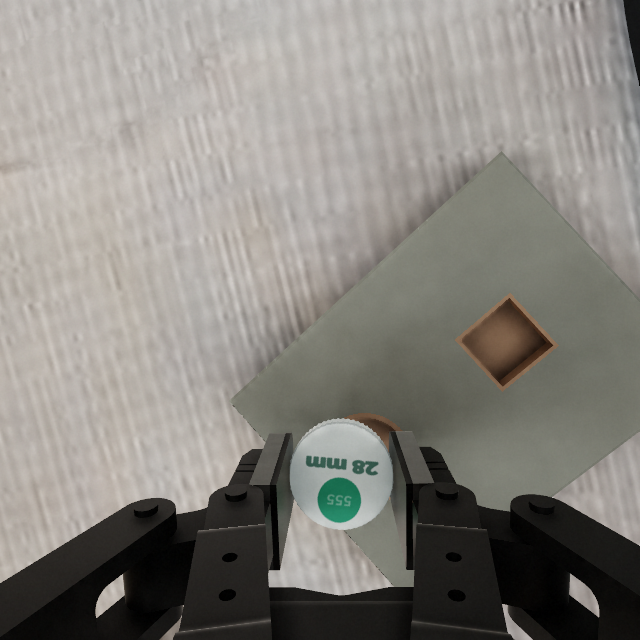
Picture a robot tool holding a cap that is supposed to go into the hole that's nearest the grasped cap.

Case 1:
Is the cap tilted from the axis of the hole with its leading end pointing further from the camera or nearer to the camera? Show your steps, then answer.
If it were straight, the cap would be seen about 22° from end-on
It's seen about 7° from end-on
Its back end leans 22 - 7 = 15° nearer to the camera, so its leading end points further from the camera
Answer: further
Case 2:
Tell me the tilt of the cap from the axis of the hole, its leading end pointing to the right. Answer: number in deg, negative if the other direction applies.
-3
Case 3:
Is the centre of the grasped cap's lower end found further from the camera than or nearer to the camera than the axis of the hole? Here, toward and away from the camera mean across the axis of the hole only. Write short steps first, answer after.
Leading end at [341, 468], hole at [365, 459]
Gap along the axis ≈ 31.9 mm
Pushed straight in, it lands at [350, 435]
Its miss has a component of 19.0 px nearer to the camera
Scale that way ≈ 2.57 px/mm
Offset = 19.0 / 2.57 = 7.4 mm
Answer: nearer
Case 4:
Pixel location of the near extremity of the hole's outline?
[374, 419]
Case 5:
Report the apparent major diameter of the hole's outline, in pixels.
86 px
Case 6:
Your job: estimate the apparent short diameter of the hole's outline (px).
80 px
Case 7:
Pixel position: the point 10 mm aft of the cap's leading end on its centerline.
[341, 472]
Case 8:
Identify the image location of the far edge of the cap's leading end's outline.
[331, 518]
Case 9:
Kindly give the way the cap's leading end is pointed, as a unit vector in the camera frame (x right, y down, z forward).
[0.04, 0.16, 0.99]
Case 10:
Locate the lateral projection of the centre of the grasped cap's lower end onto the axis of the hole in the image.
[360, 496]
